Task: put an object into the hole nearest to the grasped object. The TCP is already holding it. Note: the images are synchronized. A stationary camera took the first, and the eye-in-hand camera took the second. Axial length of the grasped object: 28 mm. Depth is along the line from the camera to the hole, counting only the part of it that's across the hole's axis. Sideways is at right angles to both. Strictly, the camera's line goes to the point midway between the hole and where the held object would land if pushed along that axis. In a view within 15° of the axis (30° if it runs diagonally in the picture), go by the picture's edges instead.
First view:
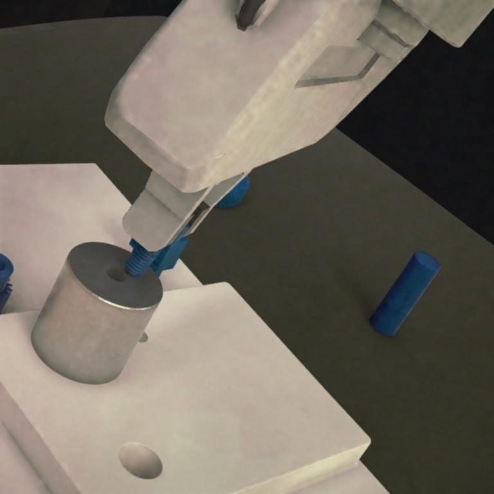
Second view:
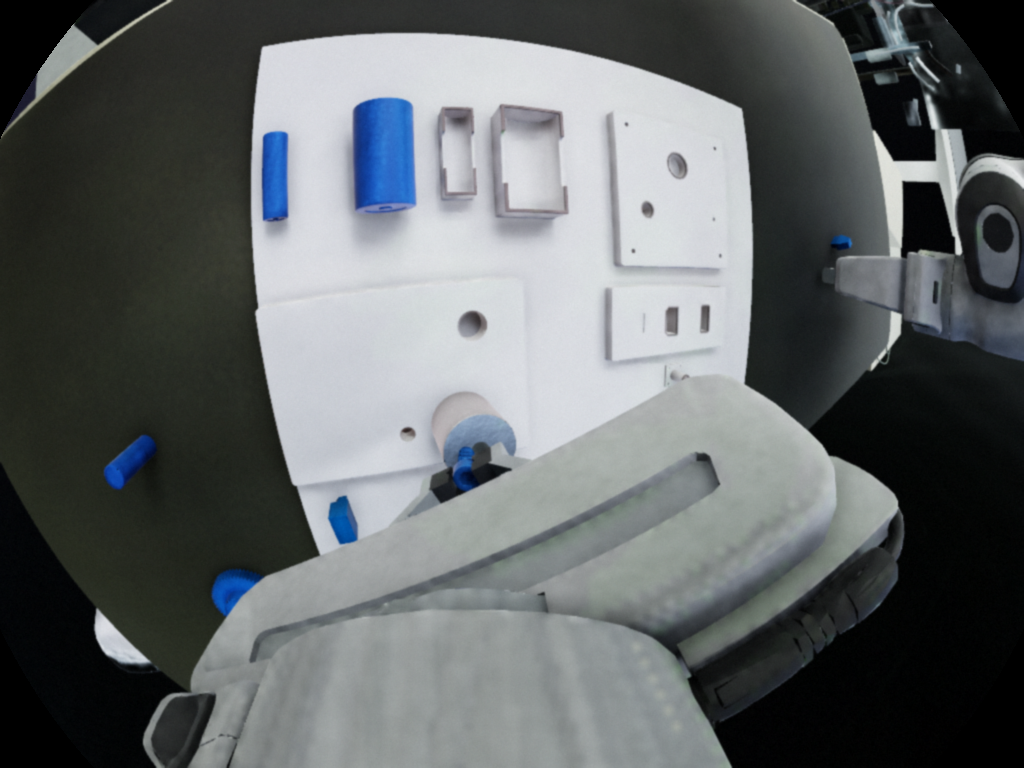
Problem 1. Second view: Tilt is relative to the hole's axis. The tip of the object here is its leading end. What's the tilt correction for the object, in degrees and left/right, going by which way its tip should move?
10.1° left
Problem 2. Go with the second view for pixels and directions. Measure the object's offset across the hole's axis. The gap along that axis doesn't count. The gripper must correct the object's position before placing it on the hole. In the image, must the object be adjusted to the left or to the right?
To the right
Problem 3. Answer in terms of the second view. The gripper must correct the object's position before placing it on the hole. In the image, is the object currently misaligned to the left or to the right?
To the left
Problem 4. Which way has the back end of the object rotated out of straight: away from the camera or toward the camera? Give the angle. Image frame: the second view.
Toward the camera, 7.9°
